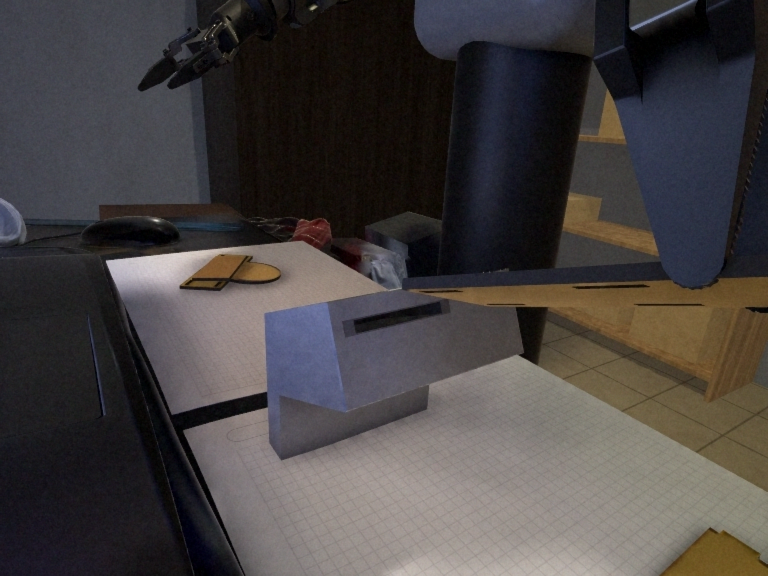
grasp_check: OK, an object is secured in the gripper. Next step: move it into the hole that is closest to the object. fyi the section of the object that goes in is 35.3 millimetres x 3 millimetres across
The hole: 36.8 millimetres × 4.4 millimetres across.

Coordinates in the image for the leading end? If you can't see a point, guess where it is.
(448, 293)
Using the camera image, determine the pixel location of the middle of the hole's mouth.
(400, 316)
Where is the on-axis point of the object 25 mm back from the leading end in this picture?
(525, 291)
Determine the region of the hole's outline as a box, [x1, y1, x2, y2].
[353, 301, 442, 333]
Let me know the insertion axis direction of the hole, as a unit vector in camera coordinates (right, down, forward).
[-0.53, 0.10, 0.84]
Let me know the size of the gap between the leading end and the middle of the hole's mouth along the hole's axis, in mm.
35
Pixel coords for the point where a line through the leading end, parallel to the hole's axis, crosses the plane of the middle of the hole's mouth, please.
(382, 302)
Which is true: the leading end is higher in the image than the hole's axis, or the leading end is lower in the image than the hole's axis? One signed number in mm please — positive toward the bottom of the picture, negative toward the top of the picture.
-5
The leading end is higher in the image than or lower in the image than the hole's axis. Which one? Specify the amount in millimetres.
5 mm higher
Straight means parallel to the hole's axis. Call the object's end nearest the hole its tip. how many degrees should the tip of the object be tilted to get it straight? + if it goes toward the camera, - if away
-6°
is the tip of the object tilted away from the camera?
no
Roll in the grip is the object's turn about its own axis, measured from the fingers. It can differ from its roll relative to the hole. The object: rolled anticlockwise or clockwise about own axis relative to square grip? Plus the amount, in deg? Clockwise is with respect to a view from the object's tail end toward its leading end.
1 degree clockwise
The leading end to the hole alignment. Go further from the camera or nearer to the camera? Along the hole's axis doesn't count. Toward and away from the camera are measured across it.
further
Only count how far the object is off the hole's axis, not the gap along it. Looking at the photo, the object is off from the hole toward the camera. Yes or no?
Yes
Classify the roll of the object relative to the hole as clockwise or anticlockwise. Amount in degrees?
17 degrees clockwise
